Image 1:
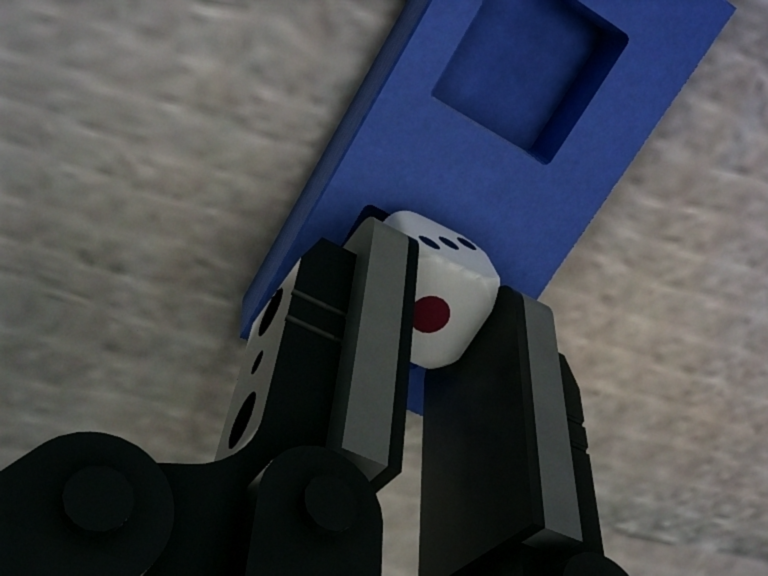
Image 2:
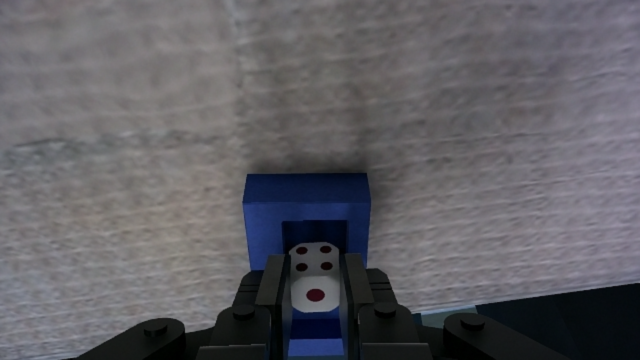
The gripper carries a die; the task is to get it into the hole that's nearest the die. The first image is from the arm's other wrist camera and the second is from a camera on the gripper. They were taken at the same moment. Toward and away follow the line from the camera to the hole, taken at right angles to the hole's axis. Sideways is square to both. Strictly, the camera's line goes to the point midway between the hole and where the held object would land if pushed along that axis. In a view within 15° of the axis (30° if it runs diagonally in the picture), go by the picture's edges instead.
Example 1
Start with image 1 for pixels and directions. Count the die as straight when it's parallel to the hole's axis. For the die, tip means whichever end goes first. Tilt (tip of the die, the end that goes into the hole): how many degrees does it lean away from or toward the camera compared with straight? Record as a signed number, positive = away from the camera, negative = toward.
-2°
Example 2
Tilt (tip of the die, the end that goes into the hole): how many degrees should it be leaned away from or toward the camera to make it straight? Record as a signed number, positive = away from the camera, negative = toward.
2°
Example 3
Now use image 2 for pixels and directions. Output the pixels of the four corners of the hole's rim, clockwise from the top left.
[281, 220], [349, 219], [347, 267], [284, 268]
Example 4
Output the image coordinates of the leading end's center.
[314, 259]
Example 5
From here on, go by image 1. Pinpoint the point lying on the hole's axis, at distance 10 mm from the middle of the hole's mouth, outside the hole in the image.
[401, 318]
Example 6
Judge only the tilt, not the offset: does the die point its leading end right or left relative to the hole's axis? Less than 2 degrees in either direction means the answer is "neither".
right
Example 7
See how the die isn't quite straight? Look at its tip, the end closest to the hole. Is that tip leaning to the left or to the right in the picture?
Right
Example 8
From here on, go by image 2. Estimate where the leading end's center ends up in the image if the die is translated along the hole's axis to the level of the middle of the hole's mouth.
[314, 257]
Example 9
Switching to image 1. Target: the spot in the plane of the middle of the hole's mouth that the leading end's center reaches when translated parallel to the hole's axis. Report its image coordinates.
[411, 263]
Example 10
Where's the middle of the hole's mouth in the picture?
[391, 291]
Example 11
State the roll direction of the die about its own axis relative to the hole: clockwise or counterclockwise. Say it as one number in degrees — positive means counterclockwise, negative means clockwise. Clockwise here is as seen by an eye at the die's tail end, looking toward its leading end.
2
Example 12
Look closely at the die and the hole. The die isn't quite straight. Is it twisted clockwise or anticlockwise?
anticlockwise
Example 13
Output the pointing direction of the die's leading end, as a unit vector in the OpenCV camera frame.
[-0.10, -0.44, 0.89]
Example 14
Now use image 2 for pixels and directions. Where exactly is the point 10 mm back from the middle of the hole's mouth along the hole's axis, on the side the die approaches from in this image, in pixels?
[316, 267]
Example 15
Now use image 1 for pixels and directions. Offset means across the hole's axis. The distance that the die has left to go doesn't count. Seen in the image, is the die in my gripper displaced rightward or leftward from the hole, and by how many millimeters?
Rightward, 4.6 mm
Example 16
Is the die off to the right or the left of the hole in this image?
The right
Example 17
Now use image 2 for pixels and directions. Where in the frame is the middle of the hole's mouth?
[315, 245]
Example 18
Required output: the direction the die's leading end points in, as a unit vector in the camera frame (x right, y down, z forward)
[-0.03, -0.55, 0.83]
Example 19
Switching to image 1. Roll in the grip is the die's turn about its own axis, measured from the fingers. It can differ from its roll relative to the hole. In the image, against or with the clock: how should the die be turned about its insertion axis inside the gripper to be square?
with the clock
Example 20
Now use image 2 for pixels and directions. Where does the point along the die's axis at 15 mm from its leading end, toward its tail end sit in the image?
[315, 292]
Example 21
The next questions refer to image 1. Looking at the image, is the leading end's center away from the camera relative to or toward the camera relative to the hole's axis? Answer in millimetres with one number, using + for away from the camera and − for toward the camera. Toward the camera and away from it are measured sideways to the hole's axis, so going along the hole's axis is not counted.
-3.2
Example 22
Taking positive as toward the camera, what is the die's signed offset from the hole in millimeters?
+3.2 mm
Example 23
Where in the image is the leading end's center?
[413, 266]
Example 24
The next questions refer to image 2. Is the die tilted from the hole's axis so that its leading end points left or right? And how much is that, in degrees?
0 degrees
